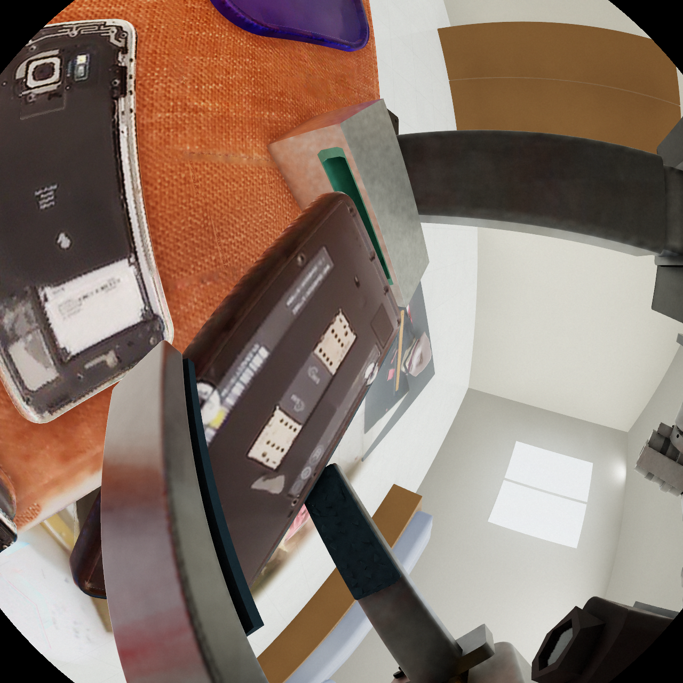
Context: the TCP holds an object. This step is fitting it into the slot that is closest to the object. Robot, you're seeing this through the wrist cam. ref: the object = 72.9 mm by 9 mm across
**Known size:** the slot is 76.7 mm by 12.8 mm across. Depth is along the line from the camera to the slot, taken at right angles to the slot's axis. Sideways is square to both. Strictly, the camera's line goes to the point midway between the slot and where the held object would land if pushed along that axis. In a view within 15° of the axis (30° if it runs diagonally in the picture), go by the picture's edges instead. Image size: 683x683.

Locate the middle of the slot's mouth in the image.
(360,224)

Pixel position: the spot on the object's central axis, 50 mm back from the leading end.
(305,366)

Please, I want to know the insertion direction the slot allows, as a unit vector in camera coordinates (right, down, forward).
[0.48, -0.79, 0.38]

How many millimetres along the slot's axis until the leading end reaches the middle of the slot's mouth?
30.8 mm

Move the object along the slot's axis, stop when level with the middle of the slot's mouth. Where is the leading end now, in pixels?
(401,220)

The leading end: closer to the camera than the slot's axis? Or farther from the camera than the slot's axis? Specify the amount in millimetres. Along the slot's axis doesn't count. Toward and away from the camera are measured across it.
closer, 18.9 mm

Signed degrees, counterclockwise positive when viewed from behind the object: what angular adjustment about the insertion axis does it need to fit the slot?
-2

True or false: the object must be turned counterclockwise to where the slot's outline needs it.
False

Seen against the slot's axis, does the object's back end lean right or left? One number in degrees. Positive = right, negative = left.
0
